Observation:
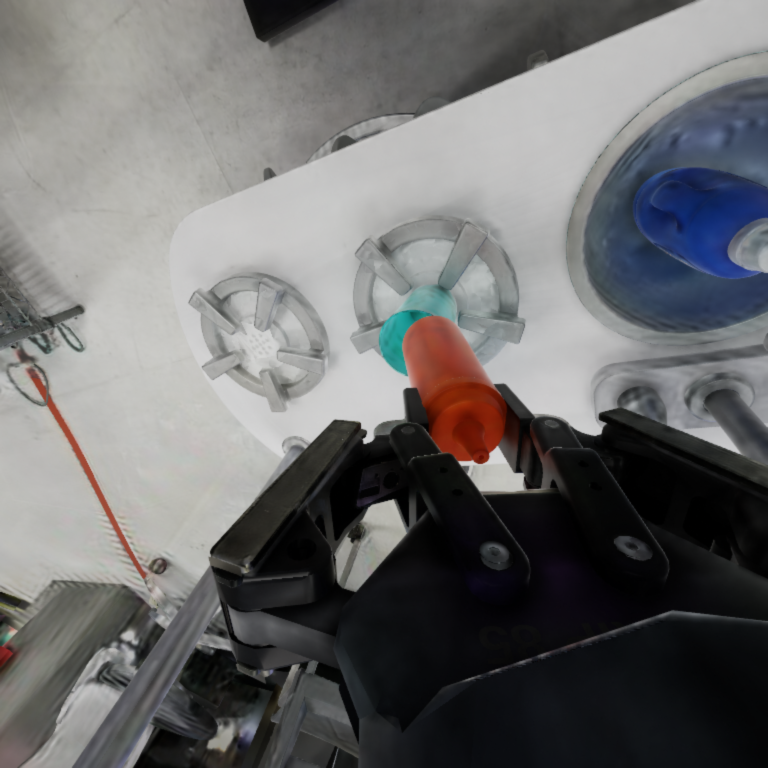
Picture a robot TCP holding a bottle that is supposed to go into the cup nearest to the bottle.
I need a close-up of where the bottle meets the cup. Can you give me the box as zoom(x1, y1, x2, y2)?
zoom(260, 170, 600, 510)
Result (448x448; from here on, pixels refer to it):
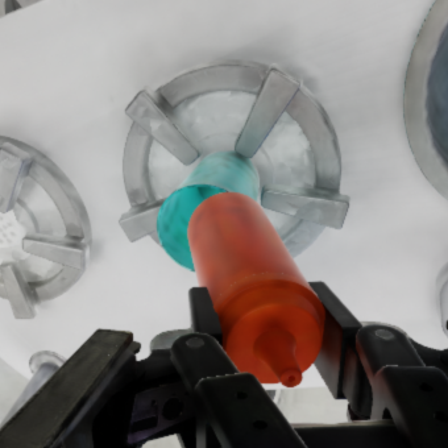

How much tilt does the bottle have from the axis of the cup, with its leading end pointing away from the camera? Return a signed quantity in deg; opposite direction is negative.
13

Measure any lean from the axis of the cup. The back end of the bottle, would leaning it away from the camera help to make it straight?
Yes

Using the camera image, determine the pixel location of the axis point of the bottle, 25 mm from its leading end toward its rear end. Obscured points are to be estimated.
(235, 250)

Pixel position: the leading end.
(227, 230)

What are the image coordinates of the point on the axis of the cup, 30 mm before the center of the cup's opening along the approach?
(190, 262)

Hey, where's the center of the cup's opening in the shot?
(204, 231)

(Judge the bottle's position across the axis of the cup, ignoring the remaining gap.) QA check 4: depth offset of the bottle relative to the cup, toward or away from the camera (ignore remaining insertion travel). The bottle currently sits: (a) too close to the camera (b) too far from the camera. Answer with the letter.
a

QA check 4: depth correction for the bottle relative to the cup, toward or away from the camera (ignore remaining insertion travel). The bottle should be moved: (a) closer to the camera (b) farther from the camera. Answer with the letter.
b

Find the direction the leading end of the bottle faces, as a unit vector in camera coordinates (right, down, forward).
[-0.03, -0.42, 0.91]

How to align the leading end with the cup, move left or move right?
left

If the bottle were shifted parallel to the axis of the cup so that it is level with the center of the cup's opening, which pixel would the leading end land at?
(232, 215)

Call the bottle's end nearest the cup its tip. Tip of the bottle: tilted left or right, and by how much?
Left by 14°

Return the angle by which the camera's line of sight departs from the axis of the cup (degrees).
29
